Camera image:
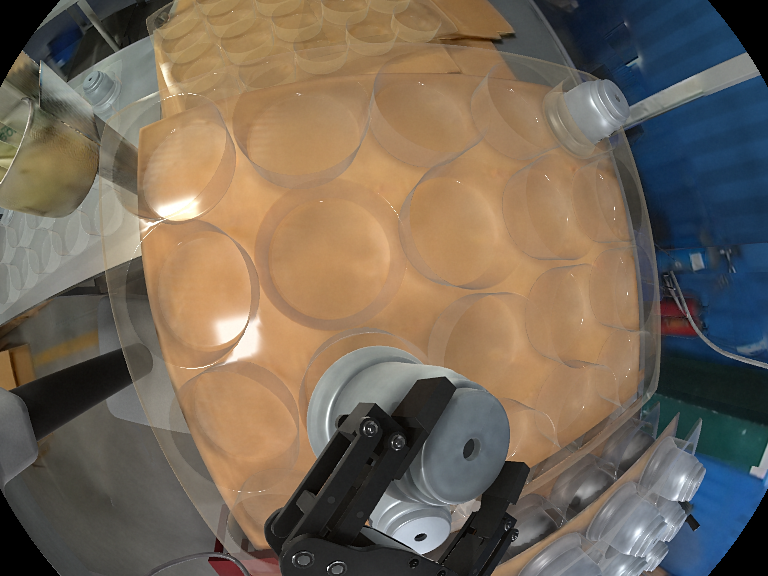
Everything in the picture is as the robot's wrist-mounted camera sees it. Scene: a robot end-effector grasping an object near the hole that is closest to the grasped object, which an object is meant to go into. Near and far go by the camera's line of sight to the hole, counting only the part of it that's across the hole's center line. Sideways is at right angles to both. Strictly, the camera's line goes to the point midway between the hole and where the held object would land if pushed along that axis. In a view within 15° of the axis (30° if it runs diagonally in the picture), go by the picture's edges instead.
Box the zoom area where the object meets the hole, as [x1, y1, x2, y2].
[210, 290, 490, 570]
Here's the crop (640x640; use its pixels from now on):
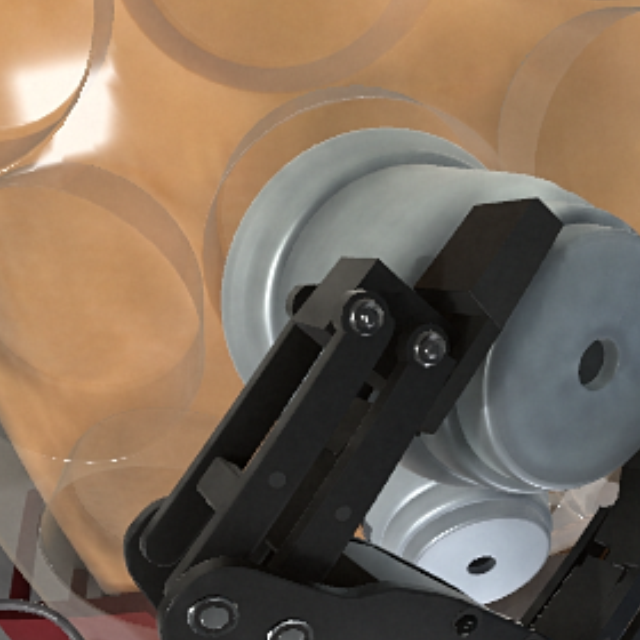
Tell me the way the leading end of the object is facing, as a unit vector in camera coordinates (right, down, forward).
[-0.46, 0.21, 0.86]
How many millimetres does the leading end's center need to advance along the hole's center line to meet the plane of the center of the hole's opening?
22 mm
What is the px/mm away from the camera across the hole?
2.9
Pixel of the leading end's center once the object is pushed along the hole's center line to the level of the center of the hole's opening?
(372, 262)
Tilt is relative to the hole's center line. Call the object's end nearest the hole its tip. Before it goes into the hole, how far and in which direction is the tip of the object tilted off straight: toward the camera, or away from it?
6.8° away from the camera
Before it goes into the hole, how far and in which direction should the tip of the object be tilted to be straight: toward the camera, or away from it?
6.8° toward the camera
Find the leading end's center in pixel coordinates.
(386, 293)
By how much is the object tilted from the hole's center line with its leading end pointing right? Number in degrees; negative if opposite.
-19.4
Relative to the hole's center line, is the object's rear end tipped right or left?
right
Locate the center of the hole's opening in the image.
(371, 260)
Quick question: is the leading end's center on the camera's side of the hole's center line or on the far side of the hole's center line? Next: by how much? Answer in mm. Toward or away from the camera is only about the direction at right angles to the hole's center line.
1 mm to the far side
